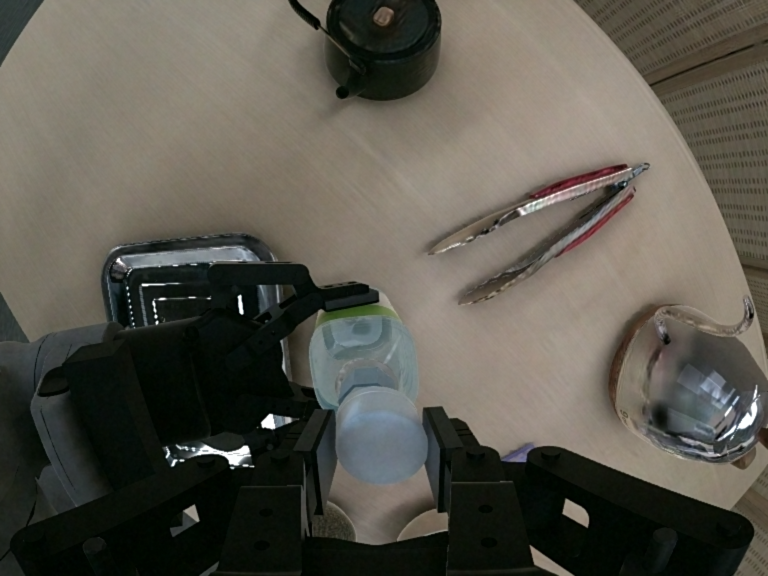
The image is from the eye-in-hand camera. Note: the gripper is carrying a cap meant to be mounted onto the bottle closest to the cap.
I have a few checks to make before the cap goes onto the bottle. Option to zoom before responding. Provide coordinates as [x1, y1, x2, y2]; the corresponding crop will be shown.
[320, 320, 470, 470]
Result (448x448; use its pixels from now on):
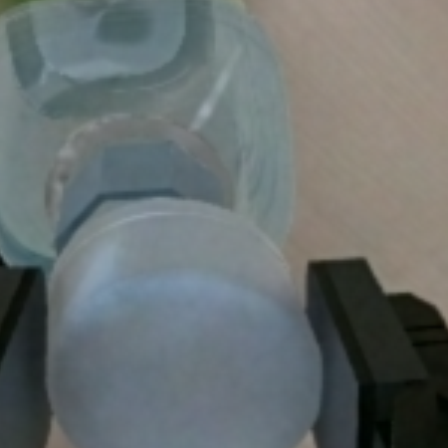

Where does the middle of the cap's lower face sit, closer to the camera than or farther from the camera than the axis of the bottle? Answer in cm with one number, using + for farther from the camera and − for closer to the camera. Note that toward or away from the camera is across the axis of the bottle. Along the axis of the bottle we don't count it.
-0.7

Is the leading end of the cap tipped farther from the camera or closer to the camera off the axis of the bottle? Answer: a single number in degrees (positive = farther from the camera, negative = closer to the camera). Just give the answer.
2

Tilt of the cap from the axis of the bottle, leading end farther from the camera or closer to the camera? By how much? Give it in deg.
farther, 2°

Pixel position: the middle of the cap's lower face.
[171, 307]

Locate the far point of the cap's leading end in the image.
[169, 406]

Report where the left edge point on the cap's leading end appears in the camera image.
[46, 303]

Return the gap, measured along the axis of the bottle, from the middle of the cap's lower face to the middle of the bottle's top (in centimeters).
2.3 cm

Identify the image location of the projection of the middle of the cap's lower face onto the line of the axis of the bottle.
[139, 352]

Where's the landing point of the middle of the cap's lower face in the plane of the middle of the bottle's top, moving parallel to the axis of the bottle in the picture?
[170, 225]

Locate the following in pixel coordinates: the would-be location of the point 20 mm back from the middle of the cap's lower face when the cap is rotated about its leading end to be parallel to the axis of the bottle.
[173, 401]
